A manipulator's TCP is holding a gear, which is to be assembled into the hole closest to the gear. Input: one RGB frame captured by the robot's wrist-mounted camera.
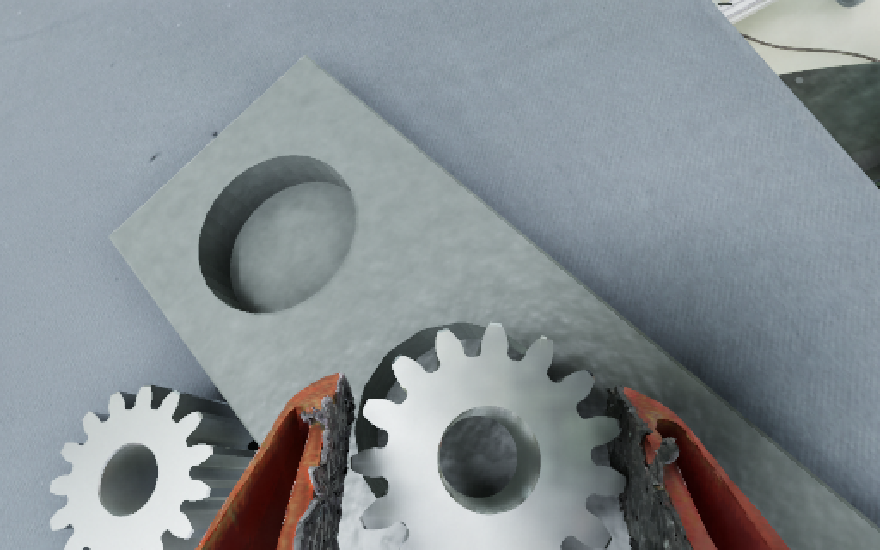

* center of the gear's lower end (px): (477, 456)
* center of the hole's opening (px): (454, 425)
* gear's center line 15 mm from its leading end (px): (483, 457)
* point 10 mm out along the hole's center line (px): (443, 420)
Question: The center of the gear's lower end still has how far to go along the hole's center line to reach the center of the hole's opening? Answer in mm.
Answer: Can't tell exactly when looking along the axis: roughly 3 to 17 mm. A side view would settle it.
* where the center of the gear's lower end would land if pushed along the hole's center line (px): (484, 458)
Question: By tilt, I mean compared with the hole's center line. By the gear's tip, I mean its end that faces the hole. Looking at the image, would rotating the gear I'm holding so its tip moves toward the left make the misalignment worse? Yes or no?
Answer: Yes
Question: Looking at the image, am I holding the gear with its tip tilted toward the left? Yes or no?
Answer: Yes
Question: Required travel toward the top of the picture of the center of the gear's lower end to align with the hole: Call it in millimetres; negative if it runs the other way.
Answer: +6.6
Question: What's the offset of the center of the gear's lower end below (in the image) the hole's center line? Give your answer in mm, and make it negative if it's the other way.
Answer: +6.6
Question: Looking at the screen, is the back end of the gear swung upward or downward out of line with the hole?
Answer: downward
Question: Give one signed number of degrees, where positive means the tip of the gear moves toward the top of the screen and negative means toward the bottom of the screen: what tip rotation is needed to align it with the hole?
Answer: -4
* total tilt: 15°
